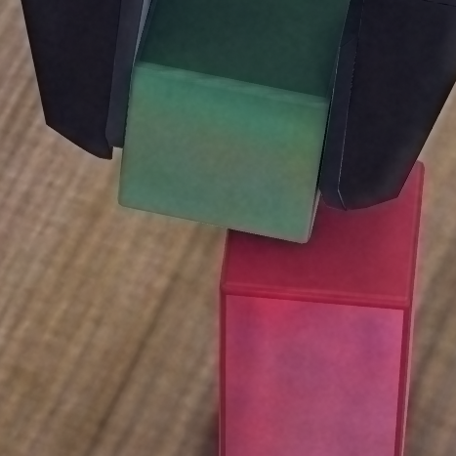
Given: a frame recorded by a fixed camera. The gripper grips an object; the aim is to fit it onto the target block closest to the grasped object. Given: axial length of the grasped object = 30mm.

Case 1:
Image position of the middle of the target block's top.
(323, 221)
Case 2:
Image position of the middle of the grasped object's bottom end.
(229, 160)
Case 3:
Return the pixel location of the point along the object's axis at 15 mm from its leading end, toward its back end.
(239, 90)
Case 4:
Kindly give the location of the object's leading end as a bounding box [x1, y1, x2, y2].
[115, 77, 339, 248]
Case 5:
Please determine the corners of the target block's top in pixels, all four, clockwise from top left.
(238, 140), (426, 155), (412, 304), (218, 288)
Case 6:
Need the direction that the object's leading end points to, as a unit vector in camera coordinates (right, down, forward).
[-0.06, 0.69, 0.72]
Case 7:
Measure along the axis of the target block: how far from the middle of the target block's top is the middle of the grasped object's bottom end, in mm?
7.8 mm
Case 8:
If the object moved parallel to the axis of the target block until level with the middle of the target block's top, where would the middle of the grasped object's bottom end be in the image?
(229, 193)
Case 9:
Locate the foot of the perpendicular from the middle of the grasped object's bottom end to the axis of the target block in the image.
(324, 188)
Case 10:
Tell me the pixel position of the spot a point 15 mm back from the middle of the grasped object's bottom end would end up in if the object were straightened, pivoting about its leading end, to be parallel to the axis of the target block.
(229, 95)
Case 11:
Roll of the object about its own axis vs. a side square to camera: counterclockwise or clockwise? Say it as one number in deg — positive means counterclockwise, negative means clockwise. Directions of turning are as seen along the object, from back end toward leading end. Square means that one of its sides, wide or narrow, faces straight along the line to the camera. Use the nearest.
-5
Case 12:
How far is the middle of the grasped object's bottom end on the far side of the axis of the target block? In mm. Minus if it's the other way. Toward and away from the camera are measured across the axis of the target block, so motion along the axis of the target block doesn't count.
5.0
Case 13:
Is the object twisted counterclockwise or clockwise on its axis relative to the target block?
Clockwise
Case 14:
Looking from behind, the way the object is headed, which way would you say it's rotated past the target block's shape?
Clockwise.
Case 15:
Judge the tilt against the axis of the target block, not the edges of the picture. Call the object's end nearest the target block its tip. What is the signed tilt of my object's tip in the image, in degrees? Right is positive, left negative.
-5°
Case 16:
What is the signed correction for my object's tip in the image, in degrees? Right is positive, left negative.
5°
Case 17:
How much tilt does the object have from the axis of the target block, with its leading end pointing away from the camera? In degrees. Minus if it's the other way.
-5
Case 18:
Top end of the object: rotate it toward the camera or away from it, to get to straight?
Toward
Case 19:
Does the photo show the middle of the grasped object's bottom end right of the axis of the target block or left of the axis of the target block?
Left
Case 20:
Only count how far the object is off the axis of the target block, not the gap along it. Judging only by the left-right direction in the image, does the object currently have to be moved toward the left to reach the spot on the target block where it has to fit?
No
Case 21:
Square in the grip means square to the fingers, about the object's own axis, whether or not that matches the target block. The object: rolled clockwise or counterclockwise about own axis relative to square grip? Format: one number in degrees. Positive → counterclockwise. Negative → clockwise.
-1
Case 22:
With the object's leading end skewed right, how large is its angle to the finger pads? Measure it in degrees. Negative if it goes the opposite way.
0
